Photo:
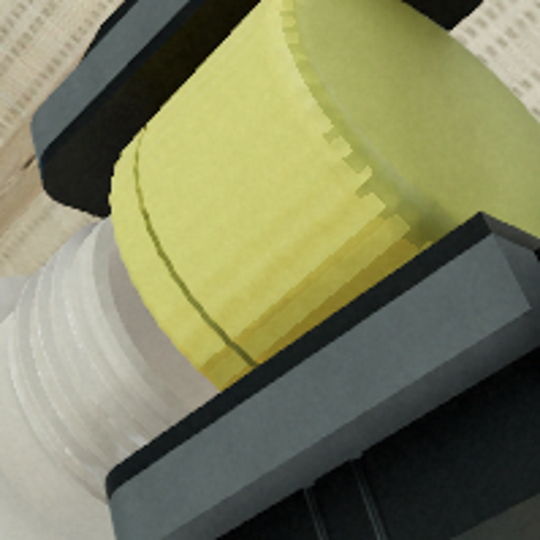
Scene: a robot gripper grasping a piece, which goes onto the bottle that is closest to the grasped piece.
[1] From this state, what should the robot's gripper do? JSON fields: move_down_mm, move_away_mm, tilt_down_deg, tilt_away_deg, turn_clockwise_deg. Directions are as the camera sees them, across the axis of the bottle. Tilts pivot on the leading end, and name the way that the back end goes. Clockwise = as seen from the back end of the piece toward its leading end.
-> {"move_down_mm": 0.0, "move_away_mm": 0.0, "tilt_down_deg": 1, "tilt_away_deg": 2, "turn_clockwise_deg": 0}
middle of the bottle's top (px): (210, 319)
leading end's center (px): (260, 277)
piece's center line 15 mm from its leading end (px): (385, 166)
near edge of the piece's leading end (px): (171, 352)
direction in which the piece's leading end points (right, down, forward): [-0.51, 0.64, 0.58]
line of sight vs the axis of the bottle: 55.7 degrees
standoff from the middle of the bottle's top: 6.5 mm
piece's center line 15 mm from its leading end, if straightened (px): (390, 168)
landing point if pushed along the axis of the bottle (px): (210, 319)
